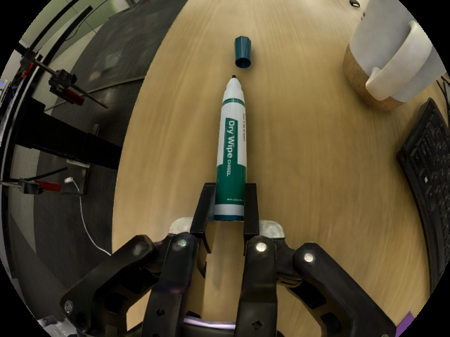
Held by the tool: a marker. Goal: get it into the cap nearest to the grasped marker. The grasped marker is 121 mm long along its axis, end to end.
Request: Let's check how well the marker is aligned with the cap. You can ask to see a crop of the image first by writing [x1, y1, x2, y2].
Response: [180, 20, 280, 120]
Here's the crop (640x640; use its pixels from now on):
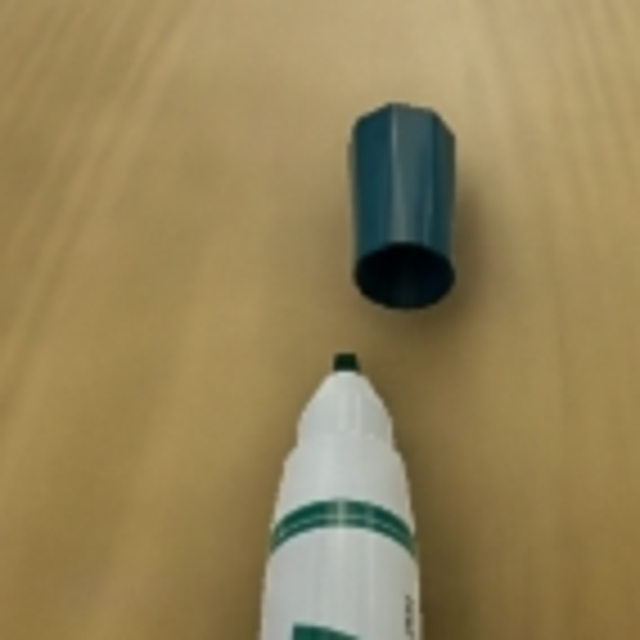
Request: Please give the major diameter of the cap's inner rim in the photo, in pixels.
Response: 92 px
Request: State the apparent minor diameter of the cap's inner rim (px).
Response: 62 px
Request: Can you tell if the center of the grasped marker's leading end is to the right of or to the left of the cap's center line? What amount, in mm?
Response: Left, 7.8 mm
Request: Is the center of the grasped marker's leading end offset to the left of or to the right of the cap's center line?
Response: Left
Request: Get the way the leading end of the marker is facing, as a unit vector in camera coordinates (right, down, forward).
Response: [0.05, -0.94, 0.33]
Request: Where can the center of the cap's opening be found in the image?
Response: (404, 277)
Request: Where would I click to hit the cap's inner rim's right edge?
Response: (450, 279)
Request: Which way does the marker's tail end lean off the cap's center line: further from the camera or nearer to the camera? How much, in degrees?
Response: Nearer, 9.1°
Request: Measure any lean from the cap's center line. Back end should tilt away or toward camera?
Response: away
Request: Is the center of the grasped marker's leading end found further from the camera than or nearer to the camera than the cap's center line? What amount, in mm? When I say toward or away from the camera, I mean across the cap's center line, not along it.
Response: Further, 6.4 mm
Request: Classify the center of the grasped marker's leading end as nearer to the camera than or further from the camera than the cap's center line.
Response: Further
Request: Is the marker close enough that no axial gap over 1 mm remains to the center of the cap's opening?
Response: No
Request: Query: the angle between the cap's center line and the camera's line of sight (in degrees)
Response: 43.3°
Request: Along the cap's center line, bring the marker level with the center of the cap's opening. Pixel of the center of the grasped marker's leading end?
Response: (349, 305)
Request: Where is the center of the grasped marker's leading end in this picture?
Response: (347, 360)
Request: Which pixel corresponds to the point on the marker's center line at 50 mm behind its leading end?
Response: (341, 634)
